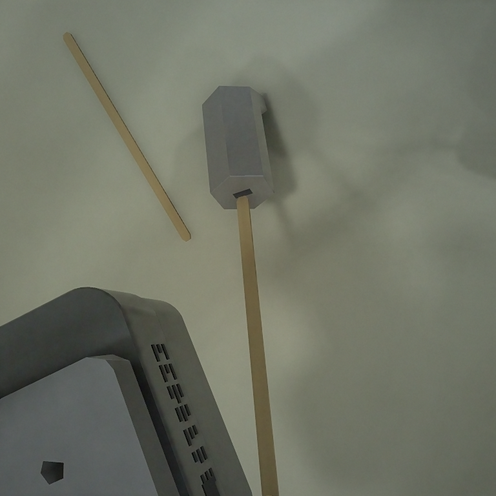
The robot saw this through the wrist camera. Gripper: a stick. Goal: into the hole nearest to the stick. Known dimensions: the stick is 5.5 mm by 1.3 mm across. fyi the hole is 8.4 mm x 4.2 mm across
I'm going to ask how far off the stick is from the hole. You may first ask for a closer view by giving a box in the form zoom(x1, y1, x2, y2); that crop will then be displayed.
zoom(190, 170, 290, 270)
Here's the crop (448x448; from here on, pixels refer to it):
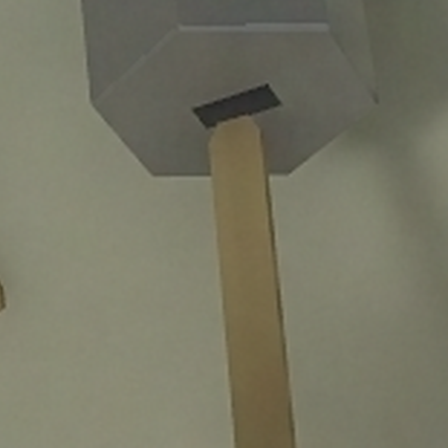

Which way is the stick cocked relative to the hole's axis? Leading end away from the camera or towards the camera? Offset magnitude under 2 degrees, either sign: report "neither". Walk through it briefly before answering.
If it were straight, the stick would be seen about 56° from end-on
It's seen about 53° from end-on
Its back end leans 56 - 53 = 3° towards the camera, so its leading end points away from the camera
Answer: Away

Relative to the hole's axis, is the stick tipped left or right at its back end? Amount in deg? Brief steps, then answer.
Leading end at [234, 122]
30 mm back along its center line: [259, 379]
If it were straight, that would be at [268, 384]
The difference has a component of 8.8 px left
At about 10.64 px/mm, that's 8.8 / 10.64 = 0.8 mm
Its back end leans asin(0.8 / 30) = 2° that way, so its leading end points right
Answer: Left, 2 degrees

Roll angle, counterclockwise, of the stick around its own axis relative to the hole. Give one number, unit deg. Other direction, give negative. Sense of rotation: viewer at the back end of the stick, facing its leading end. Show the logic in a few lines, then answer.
Across its leading end, its midline runs from [213, 129] to [256, 115]
Matched to the hole, that would run from [213, 129] to [256, 115]
So it's rolled about 0°
Answer: 0

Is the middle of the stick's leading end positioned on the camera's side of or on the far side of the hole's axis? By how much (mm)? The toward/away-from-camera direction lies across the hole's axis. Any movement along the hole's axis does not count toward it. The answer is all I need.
Far side, 0.4 mm
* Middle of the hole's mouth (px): [236, 106]
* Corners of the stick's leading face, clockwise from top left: [210, 125], [254, 112], [259, 119], [215, 132]
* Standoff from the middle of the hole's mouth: 1.6 mm
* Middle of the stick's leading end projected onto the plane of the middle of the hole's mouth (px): [233, 109]
